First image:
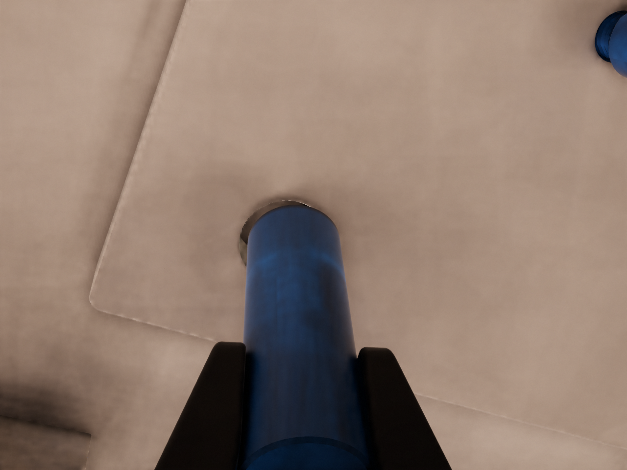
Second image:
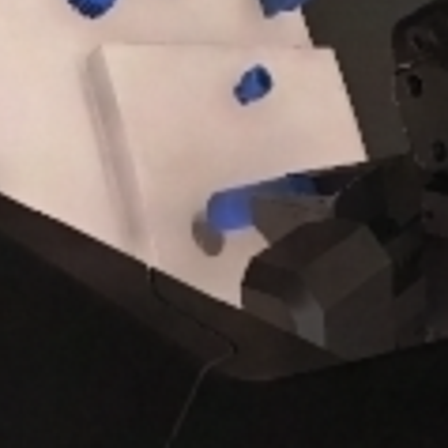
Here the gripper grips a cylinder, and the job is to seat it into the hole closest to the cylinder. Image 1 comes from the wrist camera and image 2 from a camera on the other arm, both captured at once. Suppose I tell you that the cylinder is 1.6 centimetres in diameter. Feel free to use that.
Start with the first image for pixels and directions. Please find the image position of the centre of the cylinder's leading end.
(293, 242)

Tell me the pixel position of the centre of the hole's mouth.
(284, 243)

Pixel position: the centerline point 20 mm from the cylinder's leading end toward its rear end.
(297, 318)

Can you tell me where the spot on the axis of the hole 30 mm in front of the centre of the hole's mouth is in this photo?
(311, 322)

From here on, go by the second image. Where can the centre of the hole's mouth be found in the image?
(208, 234)

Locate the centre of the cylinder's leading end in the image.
(220, 212)

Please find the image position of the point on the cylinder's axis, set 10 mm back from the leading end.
(236, 208)

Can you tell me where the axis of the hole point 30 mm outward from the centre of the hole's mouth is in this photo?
(256, 207)

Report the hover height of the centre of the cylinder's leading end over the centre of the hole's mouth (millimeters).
11.6

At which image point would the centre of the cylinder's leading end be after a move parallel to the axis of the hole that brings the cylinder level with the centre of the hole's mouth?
(202, 222)

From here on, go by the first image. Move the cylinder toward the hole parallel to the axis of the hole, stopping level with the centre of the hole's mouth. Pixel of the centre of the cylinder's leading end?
(284, 217)

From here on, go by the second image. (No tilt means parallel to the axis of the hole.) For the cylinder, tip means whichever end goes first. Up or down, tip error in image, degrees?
Up 11.9°

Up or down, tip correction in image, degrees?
Down 11.9°

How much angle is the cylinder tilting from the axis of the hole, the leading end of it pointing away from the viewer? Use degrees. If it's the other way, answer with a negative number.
+5.6

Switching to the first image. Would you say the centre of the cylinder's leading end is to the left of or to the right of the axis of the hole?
Right

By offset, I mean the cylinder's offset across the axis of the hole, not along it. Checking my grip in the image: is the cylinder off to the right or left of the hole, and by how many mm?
Right, 1.7 mm

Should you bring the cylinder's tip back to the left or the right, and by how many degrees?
The left, 9.7°

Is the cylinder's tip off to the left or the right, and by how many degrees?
The right, 9.7°
